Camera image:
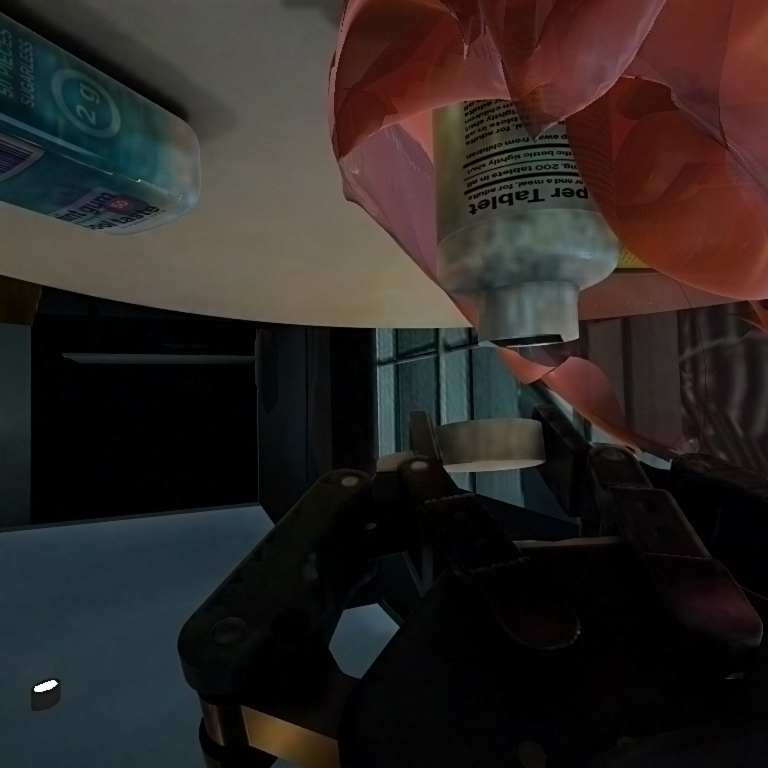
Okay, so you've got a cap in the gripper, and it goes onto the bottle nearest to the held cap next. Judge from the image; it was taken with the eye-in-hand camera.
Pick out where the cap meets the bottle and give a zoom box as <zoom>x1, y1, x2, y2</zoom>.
<zoom>330, 270, 600, 540</zoom>
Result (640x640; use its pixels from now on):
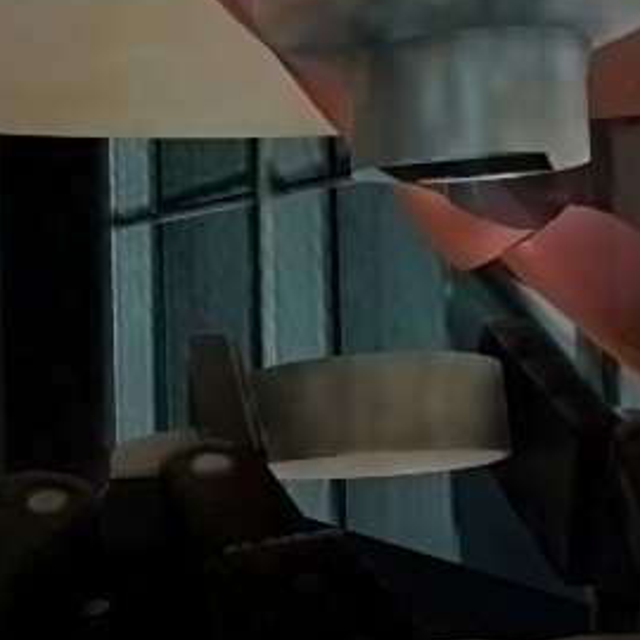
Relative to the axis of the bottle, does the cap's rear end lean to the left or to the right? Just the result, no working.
right
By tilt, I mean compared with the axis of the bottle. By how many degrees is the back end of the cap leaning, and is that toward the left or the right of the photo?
3.8°, toward the right.
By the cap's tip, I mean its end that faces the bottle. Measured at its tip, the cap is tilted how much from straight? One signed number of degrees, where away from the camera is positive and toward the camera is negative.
+12.4°
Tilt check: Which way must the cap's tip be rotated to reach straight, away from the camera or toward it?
The tip must be rotated 12.4° toward the camera.
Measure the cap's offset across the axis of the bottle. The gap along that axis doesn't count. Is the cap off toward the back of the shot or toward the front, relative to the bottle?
Toward the back
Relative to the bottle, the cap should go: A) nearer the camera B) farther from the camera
A
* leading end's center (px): [361, 377]
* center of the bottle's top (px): [467, 168]
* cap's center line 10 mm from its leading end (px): [368, 446]
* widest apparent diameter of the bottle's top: 238 px
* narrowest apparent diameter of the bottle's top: 27 px
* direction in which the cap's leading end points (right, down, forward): [-0.05, -0.96, 0.27]
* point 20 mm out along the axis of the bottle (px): [474, 316]
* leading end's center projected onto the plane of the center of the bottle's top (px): [352, 184]
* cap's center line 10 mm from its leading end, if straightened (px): [364, 446]
